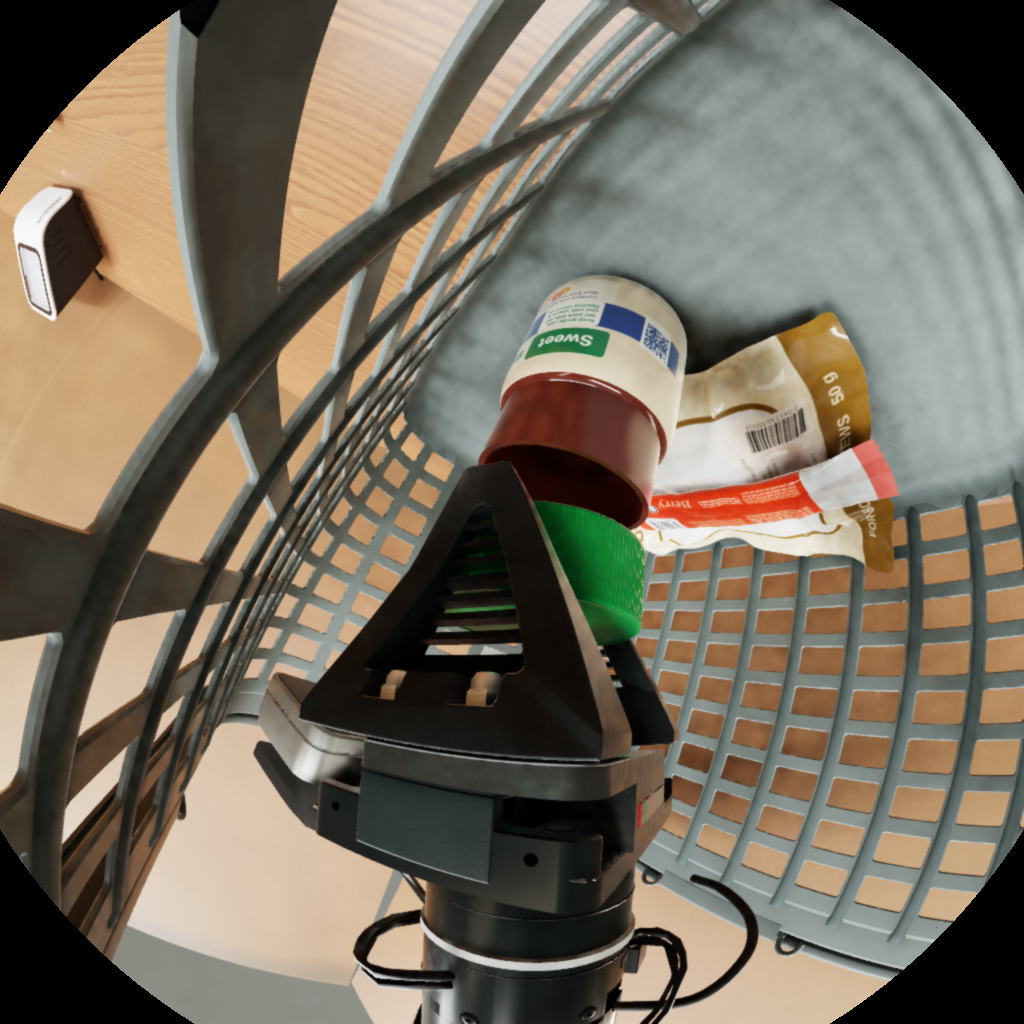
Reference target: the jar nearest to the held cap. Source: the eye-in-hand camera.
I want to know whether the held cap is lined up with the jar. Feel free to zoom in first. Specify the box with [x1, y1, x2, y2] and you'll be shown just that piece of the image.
[340, 360, 670, 690]
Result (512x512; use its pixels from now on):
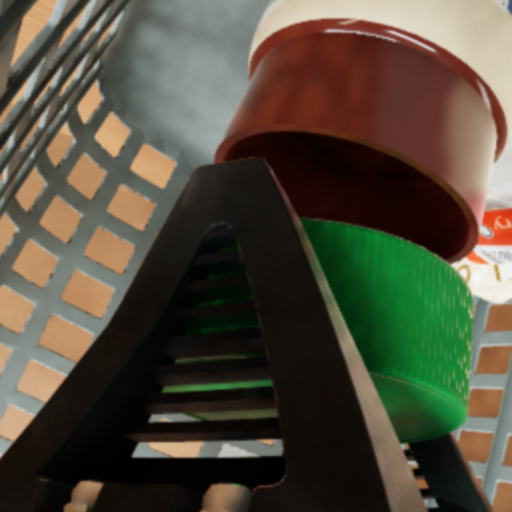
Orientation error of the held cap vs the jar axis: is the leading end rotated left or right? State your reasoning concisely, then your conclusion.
Leading end at (313, 299)
10 mm back along its center line: (308, 343)
If it were straight, that would be at (297, 343)
The difference has a component of 9.8 px right
At about 4.81 px/mm, that's 9.8 / 4.81 = 2.0 mm
Its tail end leans asin(2.0 / 10) = 12° that way, so its leading end points left
So: Left
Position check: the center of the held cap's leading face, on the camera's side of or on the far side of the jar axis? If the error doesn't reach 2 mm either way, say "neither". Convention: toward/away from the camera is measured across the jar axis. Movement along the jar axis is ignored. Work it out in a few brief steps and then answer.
Leading end at (313, 299), jar at (342, 208)
Gap along the axis ≈ 18.6 mm
Pushed straight on, it lands at (340, 224)
Its miss has a component of 15.1 px away from the camera
Scale that way ≈ 1.88 px/mm
Offset = 15.1 / 1.88 = 8.0 mm
So: Far side
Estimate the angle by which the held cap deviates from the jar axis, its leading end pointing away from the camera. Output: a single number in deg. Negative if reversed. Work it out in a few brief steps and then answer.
If it were straight, the held cap would be seen about 74° from end-on
It's seen about 66° from end-on
Its tail end leans 74 - 66 = 8° towards the camera, so its leading end points away from the camera
So: 8
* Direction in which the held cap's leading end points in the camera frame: [0.14, -0.86, 0.48]
